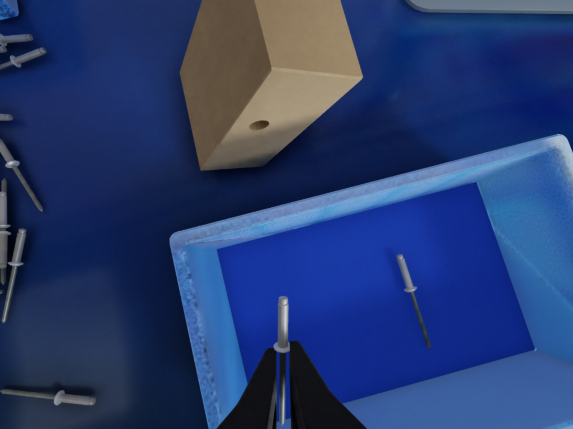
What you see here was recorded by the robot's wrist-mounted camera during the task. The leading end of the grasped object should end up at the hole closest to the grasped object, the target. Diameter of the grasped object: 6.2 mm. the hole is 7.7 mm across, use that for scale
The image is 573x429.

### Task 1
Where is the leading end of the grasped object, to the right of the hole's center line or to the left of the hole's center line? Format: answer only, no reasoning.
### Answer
Left
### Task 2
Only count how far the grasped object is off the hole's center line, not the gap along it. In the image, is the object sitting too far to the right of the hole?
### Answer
No
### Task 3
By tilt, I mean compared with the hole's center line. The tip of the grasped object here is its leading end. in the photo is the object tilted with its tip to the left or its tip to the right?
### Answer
right
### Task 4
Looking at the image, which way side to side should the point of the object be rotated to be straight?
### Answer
Left
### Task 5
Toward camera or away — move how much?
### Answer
7.6 mm away from the camera.
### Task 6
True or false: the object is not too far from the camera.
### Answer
True
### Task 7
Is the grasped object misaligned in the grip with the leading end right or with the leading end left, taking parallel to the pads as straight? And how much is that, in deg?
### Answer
1 deg right
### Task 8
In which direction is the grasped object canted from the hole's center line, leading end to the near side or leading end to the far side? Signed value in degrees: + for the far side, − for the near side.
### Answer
-19
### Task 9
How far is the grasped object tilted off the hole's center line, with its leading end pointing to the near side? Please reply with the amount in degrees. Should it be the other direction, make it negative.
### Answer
19
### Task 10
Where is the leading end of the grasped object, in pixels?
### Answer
(283, 296)
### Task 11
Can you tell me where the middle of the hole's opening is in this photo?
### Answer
(259, 125)
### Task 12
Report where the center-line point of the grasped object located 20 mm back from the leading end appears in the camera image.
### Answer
(282, 353)
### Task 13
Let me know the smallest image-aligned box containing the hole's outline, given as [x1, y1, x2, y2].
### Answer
[248, 120, 269, 130]
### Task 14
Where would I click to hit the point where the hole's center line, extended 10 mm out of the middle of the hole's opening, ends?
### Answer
(265, 151)
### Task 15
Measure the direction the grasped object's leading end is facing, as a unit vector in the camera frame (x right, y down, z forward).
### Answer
[0.01, -0.98, -0.17]
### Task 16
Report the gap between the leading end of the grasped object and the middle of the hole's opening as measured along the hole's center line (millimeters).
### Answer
60.2
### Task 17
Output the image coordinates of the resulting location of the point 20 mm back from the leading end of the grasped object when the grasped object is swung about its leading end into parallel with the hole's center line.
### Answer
(298, 361)
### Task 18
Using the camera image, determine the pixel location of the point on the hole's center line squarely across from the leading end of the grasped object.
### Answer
(299, 289)
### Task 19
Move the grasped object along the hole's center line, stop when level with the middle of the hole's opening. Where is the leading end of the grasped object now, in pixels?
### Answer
(241, 119)
